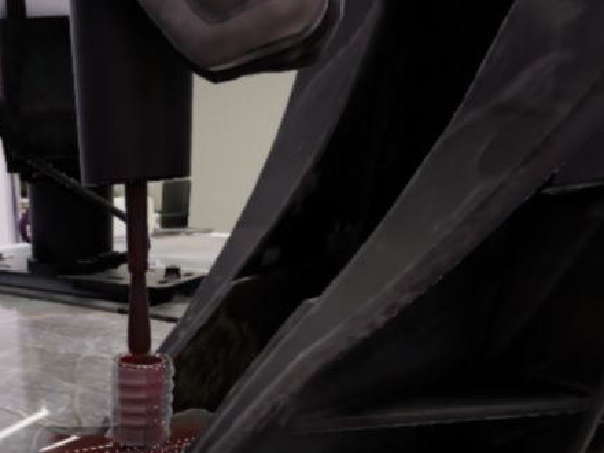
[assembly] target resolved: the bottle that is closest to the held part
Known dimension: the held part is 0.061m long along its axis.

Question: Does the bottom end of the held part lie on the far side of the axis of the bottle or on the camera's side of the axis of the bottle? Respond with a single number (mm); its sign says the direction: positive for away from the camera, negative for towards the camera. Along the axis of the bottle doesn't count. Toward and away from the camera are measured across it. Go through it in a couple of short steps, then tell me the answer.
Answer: Lower end at (139, 353), bottle at (141, 359)
Gap along the axis ≈ 2.6 mm
Pushed straight in, it lands at (139, 368)
Its miss has a component of 9.1 px towards the camera
Scale that way ≈ 1.95 px/mm
Offset = 9.1 / 1.95 = 4.7 mm
=> -4.7
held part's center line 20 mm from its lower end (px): (136, 220)
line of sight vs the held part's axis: 72°
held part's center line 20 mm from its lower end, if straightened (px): (144, 219)
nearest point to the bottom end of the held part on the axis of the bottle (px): (141, 345)
